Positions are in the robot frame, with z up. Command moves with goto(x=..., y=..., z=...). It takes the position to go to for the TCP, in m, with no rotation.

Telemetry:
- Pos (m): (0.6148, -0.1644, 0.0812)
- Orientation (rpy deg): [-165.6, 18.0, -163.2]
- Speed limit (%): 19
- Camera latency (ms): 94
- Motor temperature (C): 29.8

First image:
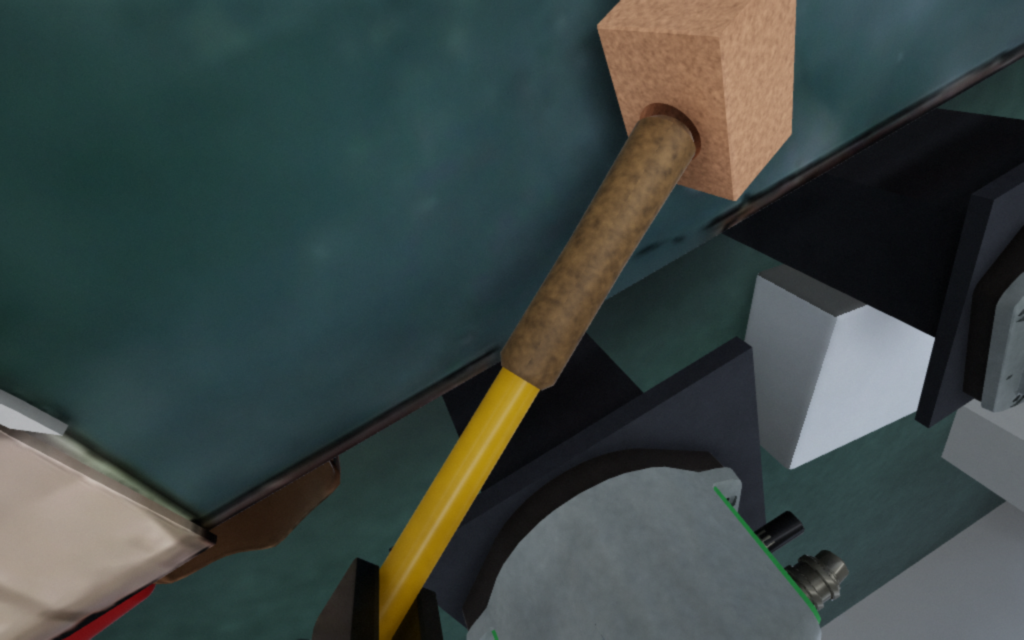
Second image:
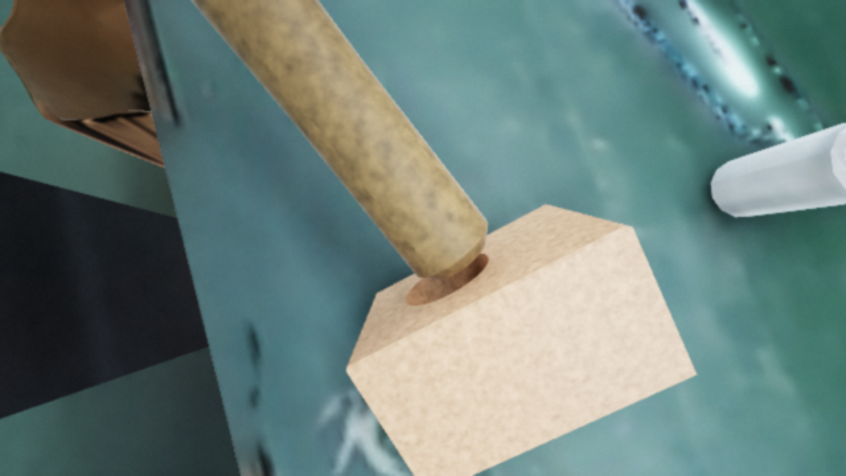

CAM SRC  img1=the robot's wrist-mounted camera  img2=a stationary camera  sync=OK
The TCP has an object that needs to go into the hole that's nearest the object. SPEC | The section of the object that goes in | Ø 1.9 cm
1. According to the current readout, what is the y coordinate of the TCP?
-0.1644 m

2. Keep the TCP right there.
goto(x=0.6148, y=-0.1644, z=0.0812)
